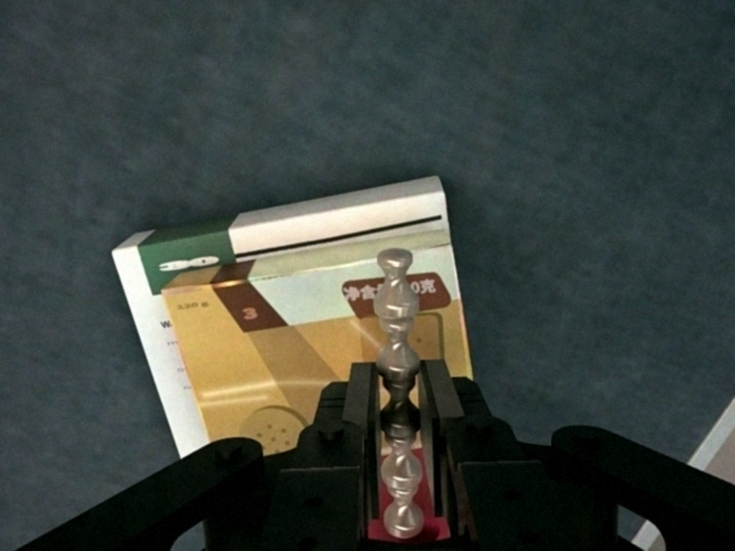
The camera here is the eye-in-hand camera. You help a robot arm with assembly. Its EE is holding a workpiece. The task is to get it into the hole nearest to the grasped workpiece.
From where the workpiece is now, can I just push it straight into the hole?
Not yet. Tilt the workpiece's rear end 8.2 degrees left, pivoting on its leading end. Move the workpiece 4 mm right and 1 mm toward the camera. Then guide it straight in.
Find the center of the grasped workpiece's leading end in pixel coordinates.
(403, 525)
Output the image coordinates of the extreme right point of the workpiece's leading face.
(423, 523)
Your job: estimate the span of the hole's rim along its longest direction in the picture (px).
45 px
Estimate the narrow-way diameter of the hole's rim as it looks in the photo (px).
33 px
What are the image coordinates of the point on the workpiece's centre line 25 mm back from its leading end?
(401, 449)
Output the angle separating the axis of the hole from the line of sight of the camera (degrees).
47.6 degrees
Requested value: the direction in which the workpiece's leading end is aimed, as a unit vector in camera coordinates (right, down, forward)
[0.05, 0.94, 0.33]
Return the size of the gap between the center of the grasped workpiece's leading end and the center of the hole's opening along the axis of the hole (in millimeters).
2 mm
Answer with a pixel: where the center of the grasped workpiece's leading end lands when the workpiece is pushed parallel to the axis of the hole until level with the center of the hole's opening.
(405, 532)
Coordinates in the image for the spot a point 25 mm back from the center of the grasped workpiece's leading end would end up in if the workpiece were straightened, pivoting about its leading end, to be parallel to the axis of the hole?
(387, 450)
